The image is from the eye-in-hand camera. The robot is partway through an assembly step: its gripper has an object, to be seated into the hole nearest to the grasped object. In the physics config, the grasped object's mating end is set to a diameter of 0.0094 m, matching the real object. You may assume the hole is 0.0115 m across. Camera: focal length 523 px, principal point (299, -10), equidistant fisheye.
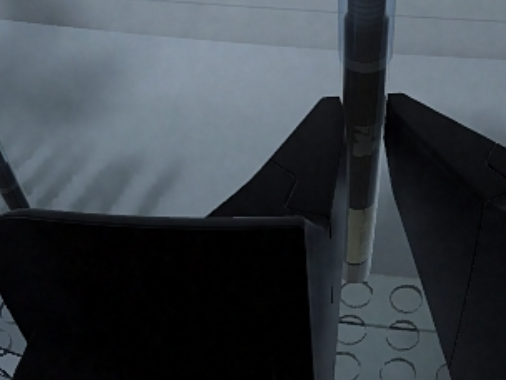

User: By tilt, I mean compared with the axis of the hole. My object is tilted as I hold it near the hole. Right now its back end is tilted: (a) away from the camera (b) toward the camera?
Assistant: b
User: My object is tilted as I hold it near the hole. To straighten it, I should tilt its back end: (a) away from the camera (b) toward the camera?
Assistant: a
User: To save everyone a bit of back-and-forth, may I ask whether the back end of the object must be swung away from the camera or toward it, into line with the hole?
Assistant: Away
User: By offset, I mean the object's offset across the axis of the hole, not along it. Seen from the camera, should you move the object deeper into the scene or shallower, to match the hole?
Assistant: Shallower
